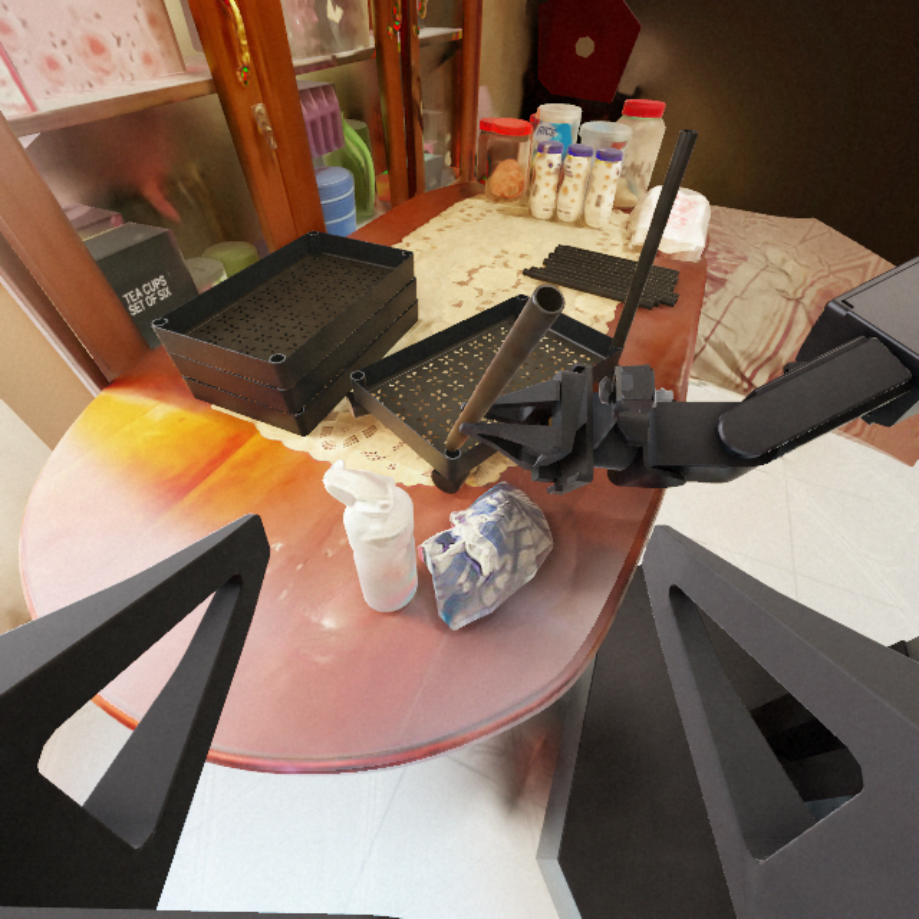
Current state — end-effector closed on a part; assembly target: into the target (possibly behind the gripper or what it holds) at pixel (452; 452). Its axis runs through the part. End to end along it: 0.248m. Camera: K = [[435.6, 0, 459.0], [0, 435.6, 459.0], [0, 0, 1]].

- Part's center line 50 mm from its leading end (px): (462, 429)
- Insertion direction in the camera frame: [-0.02, 0.67, 0.74]
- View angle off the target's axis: 43°
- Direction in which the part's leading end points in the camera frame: [-0.21, 0.25, 0.95]
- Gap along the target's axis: 3.6 mm
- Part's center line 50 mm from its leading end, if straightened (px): (452, 408)
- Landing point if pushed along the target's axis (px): (451, 447)
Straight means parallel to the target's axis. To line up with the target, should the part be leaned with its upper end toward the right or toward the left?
Its upper end should be leaned toward the left.
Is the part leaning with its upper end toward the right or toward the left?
Its upper end is leaning toward the right.
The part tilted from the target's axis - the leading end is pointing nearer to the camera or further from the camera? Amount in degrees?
Further, 27°
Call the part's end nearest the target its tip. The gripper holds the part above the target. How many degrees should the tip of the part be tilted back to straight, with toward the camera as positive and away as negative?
+27°
